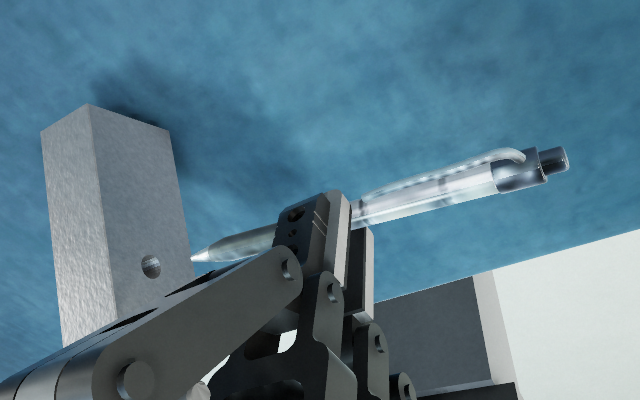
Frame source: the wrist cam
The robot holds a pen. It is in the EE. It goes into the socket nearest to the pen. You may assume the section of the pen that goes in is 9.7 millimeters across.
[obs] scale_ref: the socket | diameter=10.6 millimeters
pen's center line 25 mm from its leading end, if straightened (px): (241, 240)
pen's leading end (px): (193, 258)

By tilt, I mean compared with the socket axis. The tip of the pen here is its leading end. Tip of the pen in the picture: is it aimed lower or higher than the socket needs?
higher
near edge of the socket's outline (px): (142, 270)

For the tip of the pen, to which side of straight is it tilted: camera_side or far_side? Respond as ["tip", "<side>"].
["tip", "far_side"]
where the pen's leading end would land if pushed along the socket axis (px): (157, 272)
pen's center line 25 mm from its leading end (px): (237, 246)
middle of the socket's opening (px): (151, 266)

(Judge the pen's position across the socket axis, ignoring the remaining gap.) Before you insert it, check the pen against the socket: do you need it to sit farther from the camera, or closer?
Closer
